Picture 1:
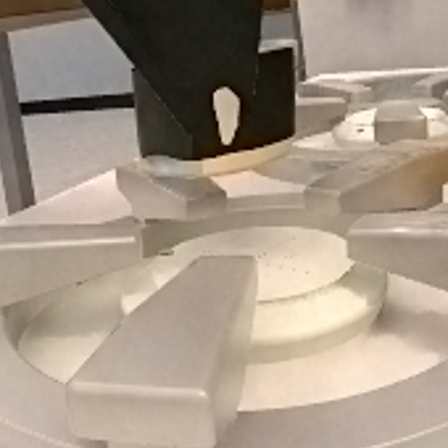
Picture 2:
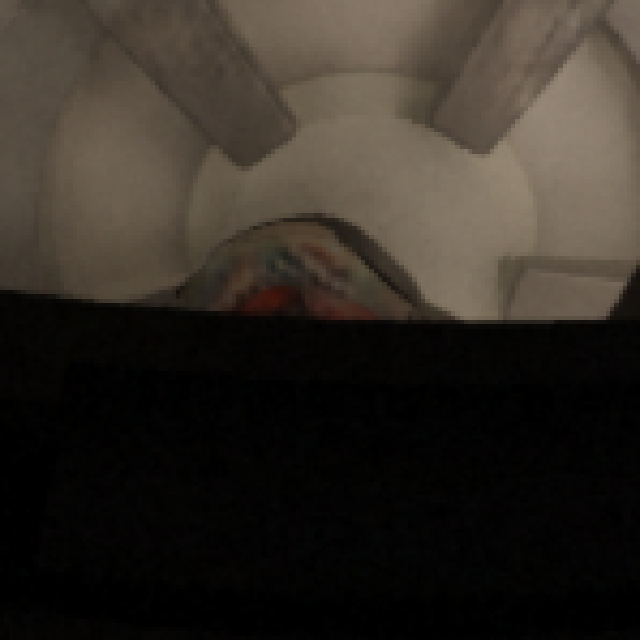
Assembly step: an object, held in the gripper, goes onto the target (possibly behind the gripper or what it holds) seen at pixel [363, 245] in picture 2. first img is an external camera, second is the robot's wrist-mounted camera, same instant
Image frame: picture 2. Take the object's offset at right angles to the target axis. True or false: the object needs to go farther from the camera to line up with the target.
False
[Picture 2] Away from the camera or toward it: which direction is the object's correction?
Toward the camera.
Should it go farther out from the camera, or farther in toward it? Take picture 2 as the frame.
Farther in toward the camera, 4.6 mm.
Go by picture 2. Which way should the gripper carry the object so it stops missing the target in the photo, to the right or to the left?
It should carry it to the right.
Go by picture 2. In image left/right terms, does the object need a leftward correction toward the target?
No
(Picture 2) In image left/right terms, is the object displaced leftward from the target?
Yes
